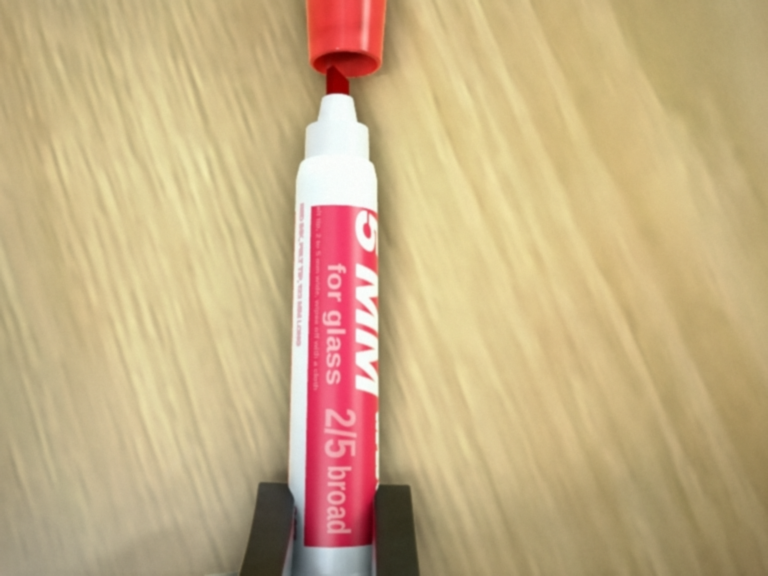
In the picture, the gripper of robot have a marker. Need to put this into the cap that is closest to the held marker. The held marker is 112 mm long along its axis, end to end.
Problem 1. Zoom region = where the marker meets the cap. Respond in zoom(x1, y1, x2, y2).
zoom(210, 0, 420, 210)
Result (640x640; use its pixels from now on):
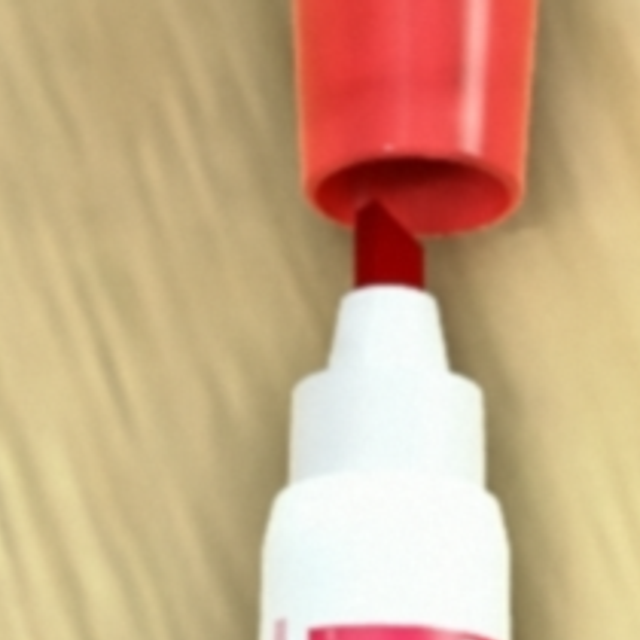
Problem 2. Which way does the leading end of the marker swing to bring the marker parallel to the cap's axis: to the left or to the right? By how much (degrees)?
right, 0.1°
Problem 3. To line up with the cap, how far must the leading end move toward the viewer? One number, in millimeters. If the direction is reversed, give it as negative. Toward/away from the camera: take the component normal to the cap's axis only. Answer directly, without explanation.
-0.2
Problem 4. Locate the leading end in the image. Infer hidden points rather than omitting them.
(380, 209)
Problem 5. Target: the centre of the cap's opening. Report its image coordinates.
(412, 196)
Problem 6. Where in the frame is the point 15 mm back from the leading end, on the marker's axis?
(377, 422)
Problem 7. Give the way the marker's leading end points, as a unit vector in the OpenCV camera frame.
[0.00, -0.99, 0.15]
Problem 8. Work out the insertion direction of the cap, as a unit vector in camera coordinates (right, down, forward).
[0.00, -0.99, 0.15]
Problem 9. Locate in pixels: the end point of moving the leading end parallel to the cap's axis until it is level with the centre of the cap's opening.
(380, 194)
